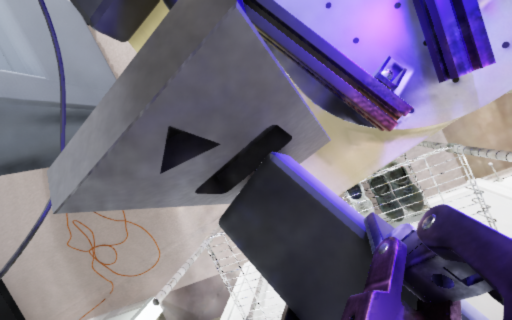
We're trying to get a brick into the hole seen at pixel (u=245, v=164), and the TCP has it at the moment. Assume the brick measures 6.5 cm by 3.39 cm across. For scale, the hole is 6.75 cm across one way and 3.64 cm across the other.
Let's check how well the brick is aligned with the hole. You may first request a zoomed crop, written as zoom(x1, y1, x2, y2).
zoom(120, 10, 430, 320)
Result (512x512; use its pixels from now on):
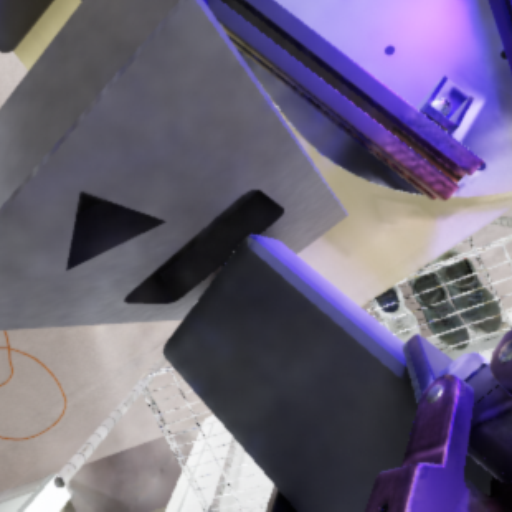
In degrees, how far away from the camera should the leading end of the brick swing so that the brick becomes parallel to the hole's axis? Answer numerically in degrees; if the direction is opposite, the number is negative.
0
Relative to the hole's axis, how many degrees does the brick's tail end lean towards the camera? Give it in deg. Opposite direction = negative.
0
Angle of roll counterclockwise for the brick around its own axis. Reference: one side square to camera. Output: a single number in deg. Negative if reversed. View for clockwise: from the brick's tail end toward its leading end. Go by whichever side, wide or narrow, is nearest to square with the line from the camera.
21
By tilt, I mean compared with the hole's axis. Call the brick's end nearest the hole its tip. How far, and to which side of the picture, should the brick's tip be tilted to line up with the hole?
15° to the right
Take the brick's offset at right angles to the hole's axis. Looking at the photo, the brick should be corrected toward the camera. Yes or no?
Yes
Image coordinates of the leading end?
[216, 290]
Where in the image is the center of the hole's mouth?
[206, 255]
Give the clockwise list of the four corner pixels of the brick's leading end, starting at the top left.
[245, 230], [271, 236], [195, 335], [157, 349]
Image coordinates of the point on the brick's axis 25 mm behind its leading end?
[258, 331]
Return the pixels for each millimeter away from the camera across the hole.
1.0
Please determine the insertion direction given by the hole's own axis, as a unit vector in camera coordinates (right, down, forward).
[-0.49, -0.78, 0.39]
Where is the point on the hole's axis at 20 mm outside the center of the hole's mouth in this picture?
[232, 297]
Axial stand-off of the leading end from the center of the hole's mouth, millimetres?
8 mm
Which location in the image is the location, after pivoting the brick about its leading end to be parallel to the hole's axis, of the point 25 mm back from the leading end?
[246, 341]
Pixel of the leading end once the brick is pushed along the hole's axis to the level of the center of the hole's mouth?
[207, 275]
